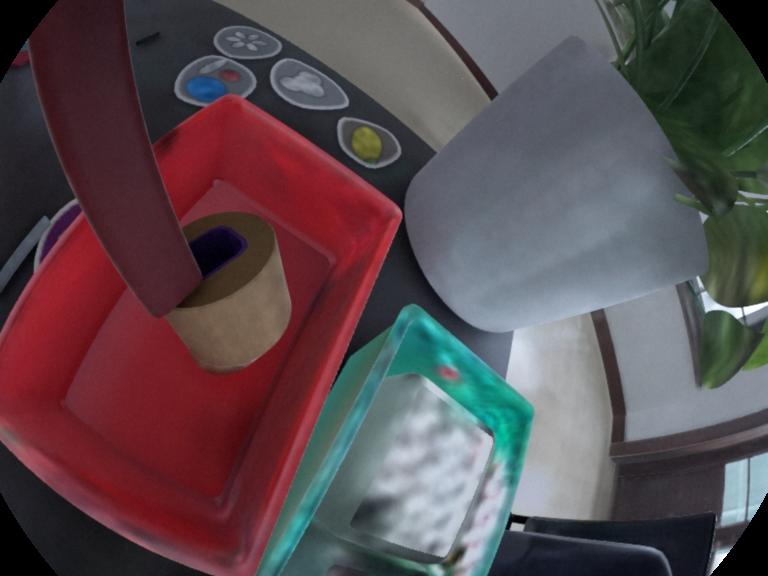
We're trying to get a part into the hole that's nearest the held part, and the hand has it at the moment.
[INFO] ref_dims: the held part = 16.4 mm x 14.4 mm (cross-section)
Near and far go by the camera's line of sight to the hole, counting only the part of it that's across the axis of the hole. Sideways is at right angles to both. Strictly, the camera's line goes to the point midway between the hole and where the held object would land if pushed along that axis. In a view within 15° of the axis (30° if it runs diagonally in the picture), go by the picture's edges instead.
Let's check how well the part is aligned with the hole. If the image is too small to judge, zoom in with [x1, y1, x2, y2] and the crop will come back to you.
[0, 30, 400, 430]
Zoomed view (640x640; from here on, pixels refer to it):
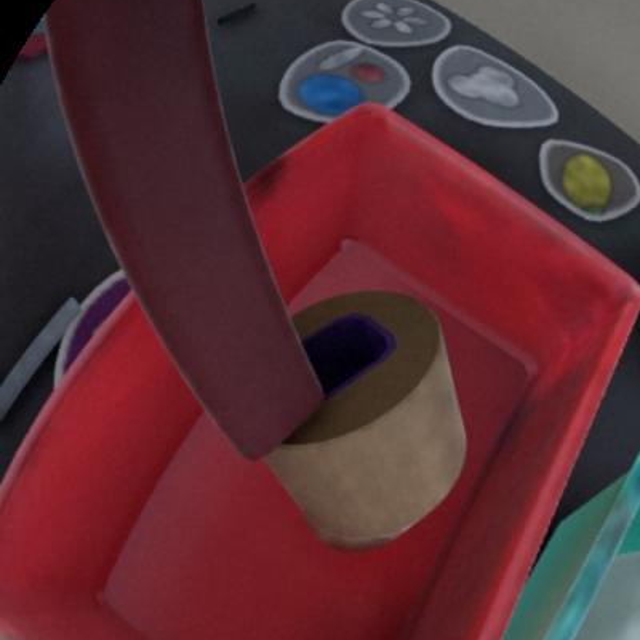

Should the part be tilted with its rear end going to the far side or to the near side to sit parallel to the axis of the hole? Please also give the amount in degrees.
far side, 1°

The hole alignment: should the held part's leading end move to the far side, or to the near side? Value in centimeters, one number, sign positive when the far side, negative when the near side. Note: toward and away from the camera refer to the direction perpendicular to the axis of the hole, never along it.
0.6

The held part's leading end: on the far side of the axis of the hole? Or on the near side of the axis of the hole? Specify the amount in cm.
near side, 0.6 cm

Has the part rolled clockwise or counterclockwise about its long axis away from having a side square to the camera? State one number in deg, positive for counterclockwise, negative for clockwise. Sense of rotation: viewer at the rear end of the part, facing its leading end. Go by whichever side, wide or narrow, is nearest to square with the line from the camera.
10

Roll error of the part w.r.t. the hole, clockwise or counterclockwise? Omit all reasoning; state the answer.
counterclockwise

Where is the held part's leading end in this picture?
(270, 410)

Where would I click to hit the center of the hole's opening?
(332, 355)

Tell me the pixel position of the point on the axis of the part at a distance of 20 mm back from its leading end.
(212, 304)

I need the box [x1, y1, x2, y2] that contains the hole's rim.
[281, 317, 386, 399]

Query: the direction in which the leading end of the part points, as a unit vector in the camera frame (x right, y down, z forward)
[-0.08, 0.65, 0.75]

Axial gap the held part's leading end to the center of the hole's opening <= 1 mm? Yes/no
yes

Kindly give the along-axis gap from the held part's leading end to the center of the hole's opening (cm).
0.1 cm

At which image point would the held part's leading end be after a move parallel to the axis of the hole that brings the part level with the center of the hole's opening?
(272, 413)

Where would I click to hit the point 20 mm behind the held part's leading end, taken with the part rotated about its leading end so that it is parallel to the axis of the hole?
(214, 301)

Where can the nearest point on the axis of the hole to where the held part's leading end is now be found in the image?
(330, 351)
